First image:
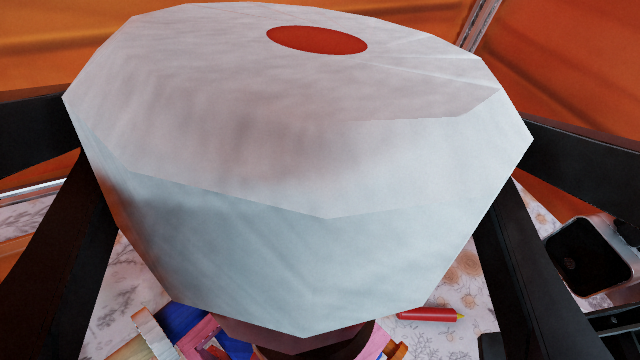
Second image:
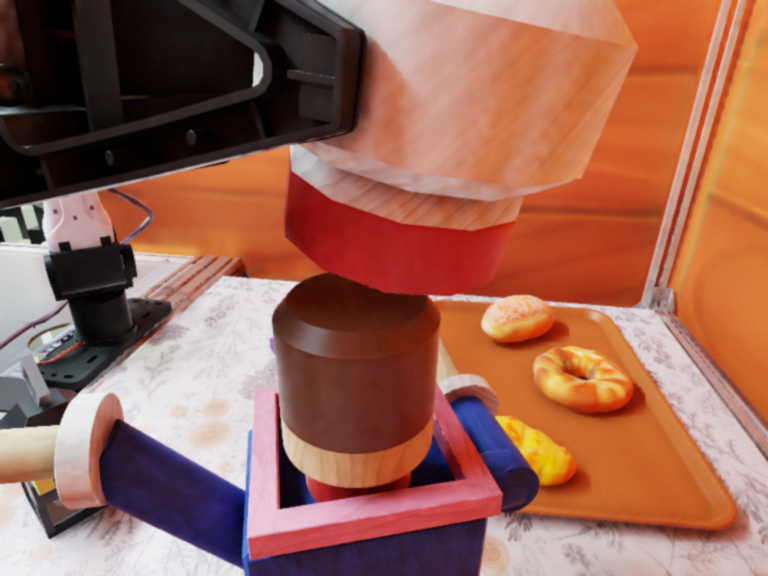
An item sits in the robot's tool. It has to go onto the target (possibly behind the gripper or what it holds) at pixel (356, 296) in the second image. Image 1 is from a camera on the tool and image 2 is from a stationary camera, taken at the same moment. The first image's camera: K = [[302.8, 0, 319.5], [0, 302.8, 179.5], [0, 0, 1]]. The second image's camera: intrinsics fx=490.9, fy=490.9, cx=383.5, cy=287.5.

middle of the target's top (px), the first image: (312, 292)
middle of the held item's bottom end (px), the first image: (294, 251)
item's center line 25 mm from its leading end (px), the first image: (301, 188)
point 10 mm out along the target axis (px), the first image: (316, 282)
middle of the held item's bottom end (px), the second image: (392, 233)
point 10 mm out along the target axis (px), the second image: (356, 262)
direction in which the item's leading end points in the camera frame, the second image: [-0.20, 0.82, 0.53]
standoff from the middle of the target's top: 17.3 mm
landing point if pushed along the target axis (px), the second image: (391, 293)
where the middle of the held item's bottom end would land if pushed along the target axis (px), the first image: (291, 273)

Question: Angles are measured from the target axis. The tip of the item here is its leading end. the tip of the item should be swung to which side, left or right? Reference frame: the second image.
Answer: right

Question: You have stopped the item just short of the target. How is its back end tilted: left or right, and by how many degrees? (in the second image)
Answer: Right, 11°

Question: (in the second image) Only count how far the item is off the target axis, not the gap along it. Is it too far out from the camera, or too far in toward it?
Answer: Too far out from the camera, 2.4 mm.

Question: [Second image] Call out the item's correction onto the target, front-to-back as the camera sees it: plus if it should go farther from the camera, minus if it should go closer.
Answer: -2.4 mm

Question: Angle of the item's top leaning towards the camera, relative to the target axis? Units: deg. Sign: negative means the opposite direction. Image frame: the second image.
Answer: 8

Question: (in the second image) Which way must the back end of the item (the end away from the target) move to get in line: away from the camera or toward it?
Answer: Away from the camera
